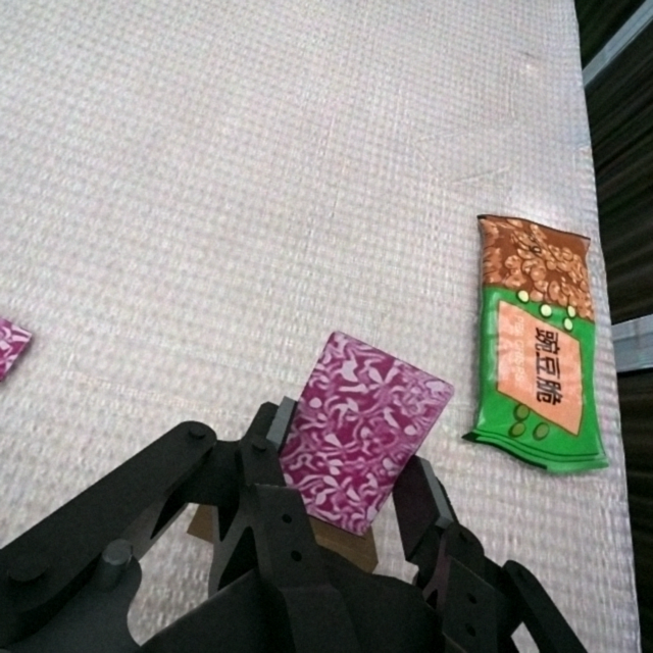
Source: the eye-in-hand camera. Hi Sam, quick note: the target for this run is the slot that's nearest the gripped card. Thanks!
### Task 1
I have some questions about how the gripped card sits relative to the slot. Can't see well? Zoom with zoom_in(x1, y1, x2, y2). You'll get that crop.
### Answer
zoom_in(200, 240, 530, 570)
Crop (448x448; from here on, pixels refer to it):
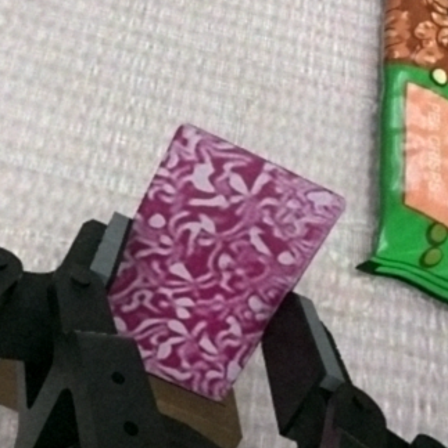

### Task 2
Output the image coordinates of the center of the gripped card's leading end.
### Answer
[147, 372]

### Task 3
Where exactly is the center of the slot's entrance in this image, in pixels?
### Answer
[136, 367]

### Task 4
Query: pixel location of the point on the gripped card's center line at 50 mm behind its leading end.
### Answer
[211, 257]

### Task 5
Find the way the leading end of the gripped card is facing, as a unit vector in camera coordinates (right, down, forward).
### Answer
[-0.43, 0.87, 0.24]

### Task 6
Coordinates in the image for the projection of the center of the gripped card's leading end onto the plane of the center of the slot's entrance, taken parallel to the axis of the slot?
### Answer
[144, 378]

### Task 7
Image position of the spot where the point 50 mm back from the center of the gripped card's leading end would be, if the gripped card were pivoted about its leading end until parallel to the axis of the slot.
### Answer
[212, 251]

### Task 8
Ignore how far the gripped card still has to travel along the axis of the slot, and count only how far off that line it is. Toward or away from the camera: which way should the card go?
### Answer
Away from the camera

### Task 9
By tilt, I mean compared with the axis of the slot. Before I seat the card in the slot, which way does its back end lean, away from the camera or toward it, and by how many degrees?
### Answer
Toward the camera, by 5 degrees.

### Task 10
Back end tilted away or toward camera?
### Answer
toward
